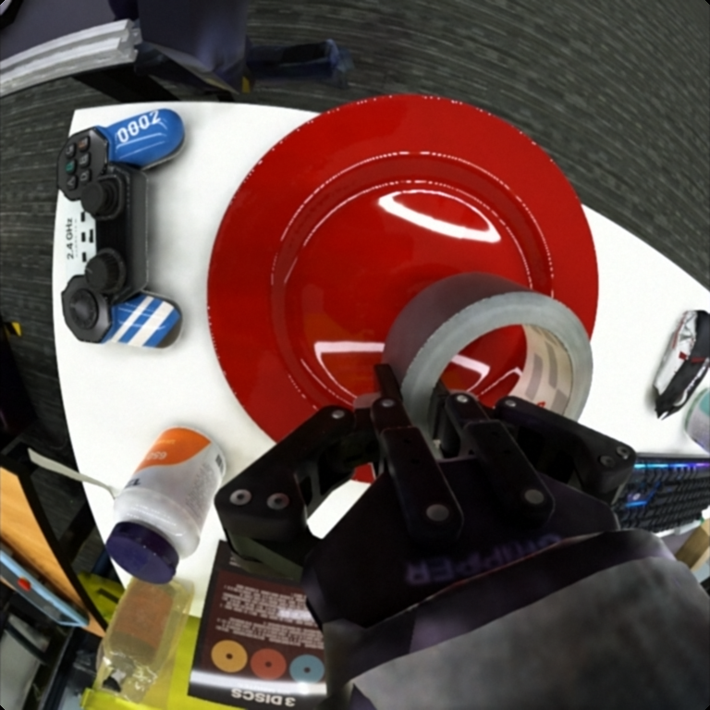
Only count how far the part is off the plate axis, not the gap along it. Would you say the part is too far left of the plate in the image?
No
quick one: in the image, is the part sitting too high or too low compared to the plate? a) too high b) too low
b
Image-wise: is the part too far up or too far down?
Too far down
